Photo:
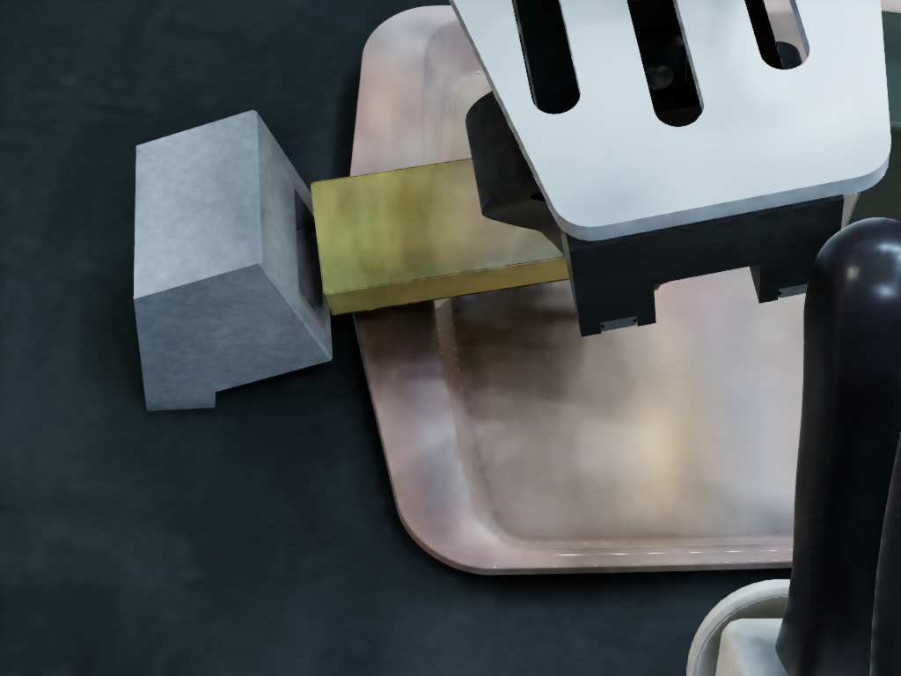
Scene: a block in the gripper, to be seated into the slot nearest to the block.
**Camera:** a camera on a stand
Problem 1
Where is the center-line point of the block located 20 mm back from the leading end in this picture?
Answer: [420, 234]

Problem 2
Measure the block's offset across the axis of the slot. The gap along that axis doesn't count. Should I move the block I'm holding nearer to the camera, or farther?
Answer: I should move it farther.

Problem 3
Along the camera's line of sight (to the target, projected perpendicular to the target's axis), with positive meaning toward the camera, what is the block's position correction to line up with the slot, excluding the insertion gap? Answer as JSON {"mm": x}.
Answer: {"mm": -2.2}

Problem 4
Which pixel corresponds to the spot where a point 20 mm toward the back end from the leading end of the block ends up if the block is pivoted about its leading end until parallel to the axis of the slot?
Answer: [415, 222]

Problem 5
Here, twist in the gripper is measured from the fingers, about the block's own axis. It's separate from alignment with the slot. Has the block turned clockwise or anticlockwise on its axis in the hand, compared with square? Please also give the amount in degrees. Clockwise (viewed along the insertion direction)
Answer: 8 deg anticlockwise

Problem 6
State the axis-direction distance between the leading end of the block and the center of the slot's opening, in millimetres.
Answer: 3.3

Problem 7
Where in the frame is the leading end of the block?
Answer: [320, 249]

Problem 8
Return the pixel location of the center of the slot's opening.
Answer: [309, 255]

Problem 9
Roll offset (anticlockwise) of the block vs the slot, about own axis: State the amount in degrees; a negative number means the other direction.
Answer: 13

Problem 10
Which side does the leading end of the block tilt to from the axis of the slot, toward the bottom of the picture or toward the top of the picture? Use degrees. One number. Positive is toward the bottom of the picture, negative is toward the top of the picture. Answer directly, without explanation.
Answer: -7

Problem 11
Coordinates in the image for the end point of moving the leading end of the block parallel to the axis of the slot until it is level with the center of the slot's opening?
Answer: [305, 253]

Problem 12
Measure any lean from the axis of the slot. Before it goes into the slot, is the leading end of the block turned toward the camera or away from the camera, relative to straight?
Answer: toward

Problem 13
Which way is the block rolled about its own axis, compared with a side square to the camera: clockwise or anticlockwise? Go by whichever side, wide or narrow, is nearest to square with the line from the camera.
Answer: Clockwise

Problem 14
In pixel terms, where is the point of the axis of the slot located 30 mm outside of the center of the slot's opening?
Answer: [450, 215]

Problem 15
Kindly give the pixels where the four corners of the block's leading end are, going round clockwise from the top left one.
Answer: [309, 182], [317, 206], [331, 316], [323, 294]
